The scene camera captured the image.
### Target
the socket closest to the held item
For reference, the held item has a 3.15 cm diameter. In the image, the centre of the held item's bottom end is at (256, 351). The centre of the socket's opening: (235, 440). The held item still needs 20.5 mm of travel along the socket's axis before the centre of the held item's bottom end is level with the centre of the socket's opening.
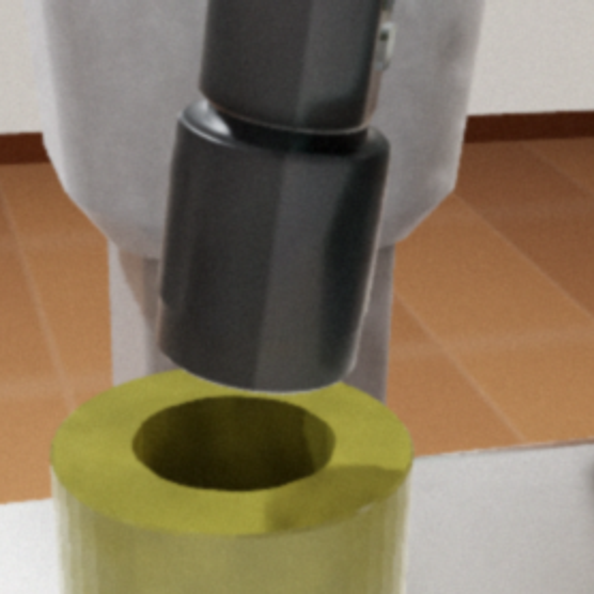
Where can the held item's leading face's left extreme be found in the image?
(155, 339)

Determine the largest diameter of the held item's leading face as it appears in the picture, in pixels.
200 px

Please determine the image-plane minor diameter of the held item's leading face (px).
80 px

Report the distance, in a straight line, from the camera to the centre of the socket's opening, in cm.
24.4 cm

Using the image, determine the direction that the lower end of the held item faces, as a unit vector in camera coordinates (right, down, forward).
[-0.18, 0.89, 0.42]

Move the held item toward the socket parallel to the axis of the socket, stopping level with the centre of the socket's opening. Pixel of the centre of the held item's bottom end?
(255, 468)

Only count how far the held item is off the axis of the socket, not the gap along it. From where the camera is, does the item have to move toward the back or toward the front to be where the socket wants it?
back

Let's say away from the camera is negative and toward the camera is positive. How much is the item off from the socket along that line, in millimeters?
+9.3 mm

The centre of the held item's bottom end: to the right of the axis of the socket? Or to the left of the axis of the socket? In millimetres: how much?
right, 3.2 mm

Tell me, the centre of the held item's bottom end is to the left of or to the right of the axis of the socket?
right

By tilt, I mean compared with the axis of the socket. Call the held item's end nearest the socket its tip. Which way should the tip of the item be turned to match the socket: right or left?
Right
